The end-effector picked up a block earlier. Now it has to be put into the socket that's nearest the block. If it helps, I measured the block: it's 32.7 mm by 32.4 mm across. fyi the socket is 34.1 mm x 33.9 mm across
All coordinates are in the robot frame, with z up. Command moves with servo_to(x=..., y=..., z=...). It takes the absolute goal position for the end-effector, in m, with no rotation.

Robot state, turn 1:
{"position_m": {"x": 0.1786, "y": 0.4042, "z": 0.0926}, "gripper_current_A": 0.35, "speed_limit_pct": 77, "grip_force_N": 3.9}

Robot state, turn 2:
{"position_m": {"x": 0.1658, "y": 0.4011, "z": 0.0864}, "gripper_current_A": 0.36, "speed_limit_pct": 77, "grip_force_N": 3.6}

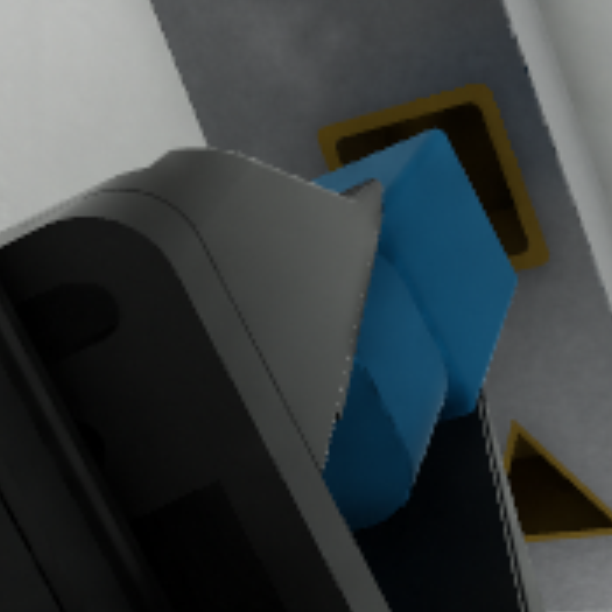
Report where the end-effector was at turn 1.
{"x": 0.1786, "y": 0.4042, "z": 0.0926}
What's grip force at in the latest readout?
3.6 N
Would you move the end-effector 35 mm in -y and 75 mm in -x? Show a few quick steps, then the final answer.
Now at {"x": 0.1658, "y": 0.4011, "z": 0.0864}
Move by {"x": -0.0750, "y": -0.0350, "z": 0.0000}
x: 0.1658 - 0.0750 = 0.0908
y: 0.4011 - 0.0350 = 0.3661
z: 0.0864 + 0.0000 = 0.0864
Answer: servo_to(x=0.0908, y=0.3661, z=0.0864)
